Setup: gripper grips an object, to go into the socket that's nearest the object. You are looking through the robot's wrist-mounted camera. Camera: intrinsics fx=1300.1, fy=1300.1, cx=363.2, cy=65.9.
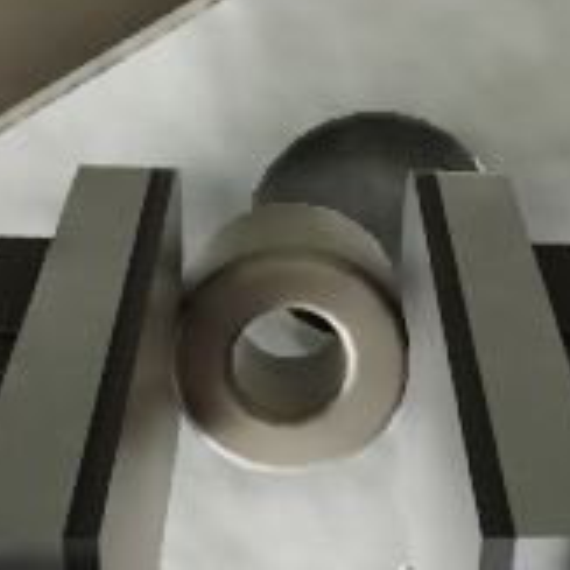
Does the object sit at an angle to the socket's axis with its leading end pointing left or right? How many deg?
2° right
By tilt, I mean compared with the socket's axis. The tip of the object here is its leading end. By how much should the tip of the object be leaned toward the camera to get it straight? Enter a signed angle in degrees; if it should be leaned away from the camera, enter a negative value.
-4°
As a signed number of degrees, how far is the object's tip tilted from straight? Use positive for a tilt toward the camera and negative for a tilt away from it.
+4°
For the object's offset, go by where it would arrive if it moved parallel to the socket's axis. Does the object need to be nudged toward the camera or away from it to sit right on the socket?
Toward it
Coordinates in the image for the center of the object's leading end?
(290, 305)
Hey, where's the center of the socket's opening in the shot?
(375, 240)
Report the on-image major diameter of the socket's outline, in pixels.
262
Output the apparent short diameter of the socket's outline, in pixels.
252
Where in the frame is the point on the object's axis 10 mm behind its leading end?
(290, 361)
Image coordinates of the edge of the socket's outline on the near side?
(353, 113)
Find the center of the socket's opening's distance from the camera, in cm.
10.3 cm
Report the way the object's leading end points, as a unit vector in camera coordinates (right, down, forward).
[-0.05, -0.21, 0.98]
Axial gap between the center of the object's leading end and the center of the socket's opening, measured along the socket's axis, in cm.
0.21 cm
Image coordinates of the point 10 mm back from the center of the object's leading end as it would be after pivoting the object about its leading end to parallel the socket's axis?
(293, 349)
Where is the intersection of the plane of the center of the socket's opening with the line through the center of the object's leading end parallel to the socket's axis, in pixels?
(290, 297)
